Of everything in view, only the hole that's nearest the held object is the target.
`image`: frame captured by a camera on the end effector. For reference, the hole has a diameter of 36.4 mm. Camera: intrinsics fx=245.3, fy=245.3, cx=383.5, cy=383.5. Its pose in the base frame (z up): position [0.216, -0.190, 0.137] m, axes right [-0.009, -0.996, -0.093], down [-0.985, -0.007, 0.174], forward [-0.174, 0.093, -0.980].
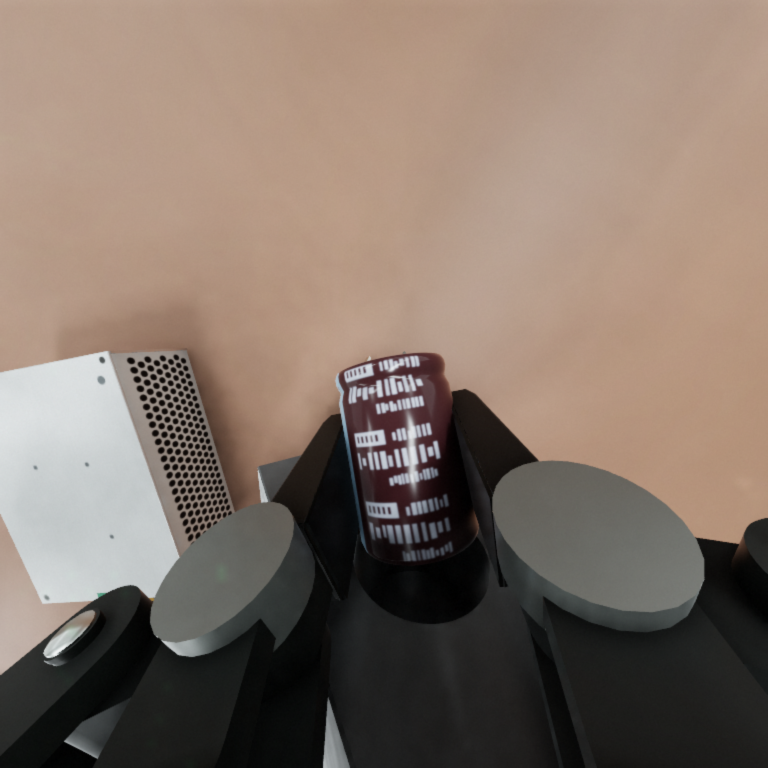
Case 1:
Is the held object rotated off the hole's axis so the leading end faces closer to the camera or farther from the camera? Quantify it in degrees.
Closer, 15 deg
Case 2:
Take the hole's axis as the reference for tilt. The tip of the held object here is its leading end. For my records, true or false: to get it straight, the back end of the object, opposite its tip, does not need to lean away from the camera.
True
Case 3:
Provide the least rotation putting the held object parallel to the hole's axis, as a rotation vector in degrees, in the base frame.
[0, -15, -11]
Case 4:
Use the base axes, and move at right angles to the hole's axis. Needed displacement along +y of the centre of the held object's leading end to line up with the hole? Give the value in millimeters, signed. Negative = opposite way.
0.1
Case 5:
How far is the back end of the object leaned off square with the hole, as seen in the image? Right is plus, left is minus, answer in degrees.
-12°
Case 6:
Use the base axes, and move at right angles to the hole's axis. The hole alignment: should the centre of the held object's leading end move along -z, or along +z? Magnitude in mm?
+z, 0.2 mm
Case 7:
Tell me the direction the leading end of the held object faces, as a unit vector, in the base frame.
[-0.95, -0.20, 0.26]
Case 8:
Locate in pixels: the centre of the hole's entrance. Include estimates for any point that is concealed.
(419, 549)
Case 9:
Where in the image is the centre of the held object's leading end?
(419, 530)
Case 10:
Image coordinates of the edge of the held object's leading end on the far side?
(422, 506)
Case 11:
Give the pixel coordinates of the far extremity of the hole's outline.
(419, 506)
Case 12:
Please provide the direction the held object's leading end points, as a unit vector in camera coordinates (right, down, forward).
[0.18, 0.98, -0.11]
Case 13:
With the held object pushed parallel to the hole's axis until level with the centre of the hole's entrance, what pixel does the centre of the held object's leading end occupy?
(419, 548)
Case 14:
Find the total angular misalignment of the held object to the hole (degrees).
19 deg
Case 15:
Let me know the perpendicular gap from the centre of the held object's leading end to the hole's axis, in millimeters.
0.2 mm
